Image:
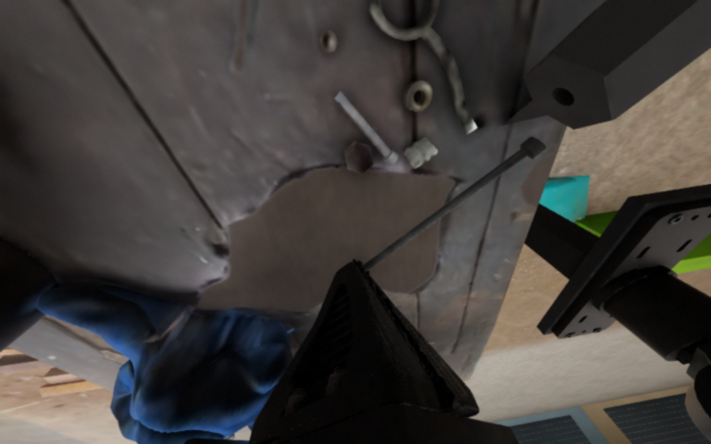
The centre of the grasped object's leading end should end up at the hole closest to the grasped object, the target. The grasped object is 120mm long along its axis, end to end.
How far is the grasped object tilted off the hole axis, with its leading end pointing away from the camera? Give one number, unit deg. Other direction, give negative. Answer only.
-3

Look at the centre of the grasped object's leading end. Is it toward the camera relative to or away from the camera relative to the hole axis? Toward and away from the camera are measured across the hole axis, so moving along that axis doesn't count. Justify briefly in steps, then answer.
Leading end at (538,142), hole at (562,97)
Gap along the axis ≈ 16.4 mm
Pushed straight in, it lands at (583,106)
Its miss has a component of 5.0 px toward the camera
Scale that way ≈ 1.99 px/mm
Offset = 5.0 / 1.99 = 2.5 mm
=> toward

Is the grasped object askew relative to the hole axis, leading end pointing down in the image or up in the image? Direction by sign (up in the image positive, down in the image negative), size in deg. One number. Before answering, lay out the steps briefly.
Leading end at (538,142)
50 mm back along its center line: (430,222)
If it were straight, that would be at (433,226)
The difference has a component of 5.2 px up in the image
At about 2.18 px/mm, that's 5.2 / 2.18 = 2.4 mm
Its back end leans asin(2.4 / 50) = 3° that way, so its leading end points down in the image
=> -3

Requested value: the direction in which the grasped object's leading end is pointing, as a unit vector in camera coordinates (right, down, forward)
[0.68, -0.61, -0.41]

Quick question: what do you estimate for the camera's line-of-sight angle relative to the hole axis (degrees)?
62°

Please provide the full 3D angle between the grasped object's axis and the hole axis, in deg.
4°

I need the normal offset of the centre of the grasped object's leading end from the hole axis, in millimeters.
7.6 mm
